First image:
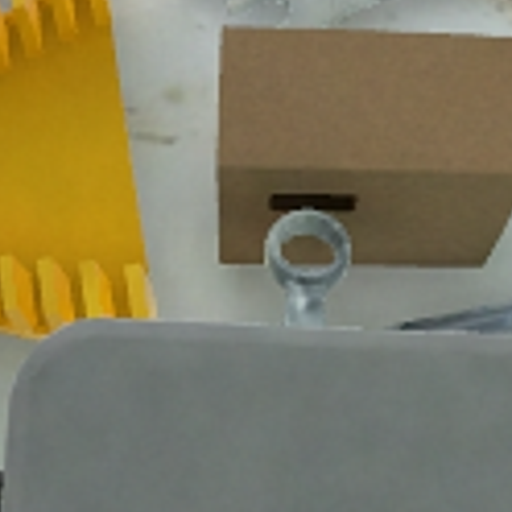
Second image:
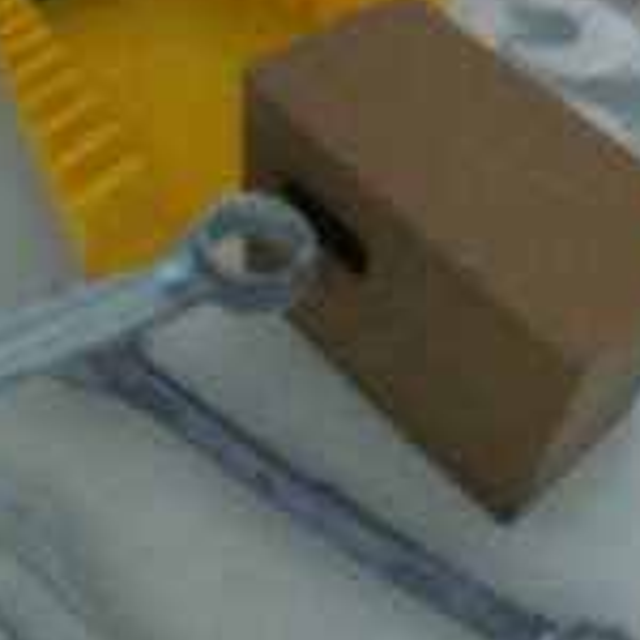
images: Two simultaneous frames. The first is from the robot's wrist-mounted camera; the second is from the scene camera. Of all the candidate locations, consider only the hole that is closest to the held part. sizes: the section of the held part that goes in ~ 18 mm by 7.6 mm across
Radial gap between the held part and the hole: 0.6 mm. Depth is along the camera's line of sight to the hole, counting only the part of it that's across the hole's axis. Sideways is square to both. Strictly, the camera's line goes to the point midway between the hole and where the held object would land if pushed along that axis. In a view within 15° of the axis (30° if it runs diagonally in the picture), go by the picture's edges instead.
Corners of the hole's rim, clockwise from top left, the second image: (282, 166), (369, 248), (364, 284), (281, 204)
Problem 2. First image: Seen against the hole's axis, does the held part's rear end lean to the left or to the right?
Left
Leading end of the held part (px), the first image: (309, 216)
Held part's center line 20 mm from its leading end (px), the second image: (186, 281)
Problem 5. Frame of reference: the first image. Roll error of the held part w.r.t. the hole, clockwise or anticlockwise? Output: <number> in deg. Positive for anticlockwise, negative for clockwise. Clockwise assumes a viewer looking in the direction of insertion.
-1
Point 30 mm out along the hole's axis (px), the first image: (314, 335)
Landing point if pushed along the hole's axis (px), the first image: (309, 203)
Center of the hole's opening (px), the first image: (312, 203)
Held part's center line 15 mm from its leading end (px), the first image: (306, 277)
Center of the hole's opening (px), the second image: (322, 225)
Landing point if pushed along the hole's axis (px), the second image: (319, 223)
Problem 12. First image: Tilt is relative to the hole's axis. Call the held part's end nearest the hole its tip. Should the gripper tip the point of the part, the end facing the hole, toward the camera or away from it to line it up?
Toward the camera
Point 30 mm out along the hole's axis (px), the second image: (152, 327)
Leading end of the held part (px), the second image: (303, 232)
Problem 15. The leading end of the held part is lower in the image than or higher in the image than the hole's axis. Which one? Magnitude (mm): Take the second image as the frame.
0.5 mm higher
